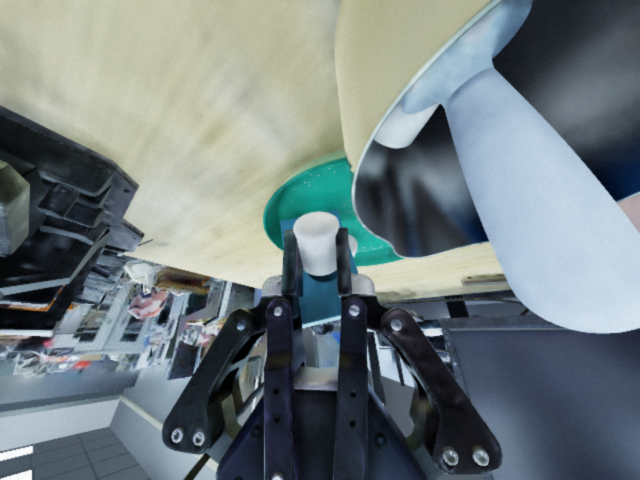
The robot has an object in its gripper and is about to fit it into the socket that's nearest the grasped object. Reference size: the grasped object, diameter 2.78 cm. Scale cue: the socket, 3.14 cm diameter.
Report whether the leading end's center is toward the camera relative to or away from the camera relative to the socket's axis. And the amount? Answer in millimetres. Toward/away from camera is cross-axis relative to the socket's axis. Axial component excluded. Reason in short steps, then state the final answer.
Leading end at (321, 261), socket at (323, 262)
Gap along the axis ≈ 24.2 mm
Pushed straight in, it lands at (322, 272)
Its miss has a component of 9.5 px toward the camera
Scale that way ≈ 1.17 px/mm
Offset = 9.5 / 1.17 = 8.1 mm
So: Toward, 8.1 mm
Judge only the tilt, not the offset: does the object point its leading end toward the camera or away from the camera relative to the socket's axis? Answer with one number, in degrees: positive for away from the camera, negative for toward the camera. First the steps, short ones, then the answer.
If it were straight, the object would be seen about 22° from end-on
It's seen about 44° from end-on
Its rear end leans 44 - 22 = 22° away from the camera, so its leading end points toward the camera
So: -22
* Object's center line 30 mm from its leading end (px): (316, 225)
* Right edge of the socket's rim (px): (342, 260)
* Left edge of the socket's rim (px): (304, 265)
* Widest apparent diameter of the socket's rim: 38 px
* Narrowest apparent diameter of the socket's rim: 36 px
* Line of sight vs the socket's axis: 21°
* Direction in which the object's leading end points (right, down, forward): [0.10, 0.76, 0.64]
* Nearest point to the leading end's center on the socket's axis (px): (322, 250)
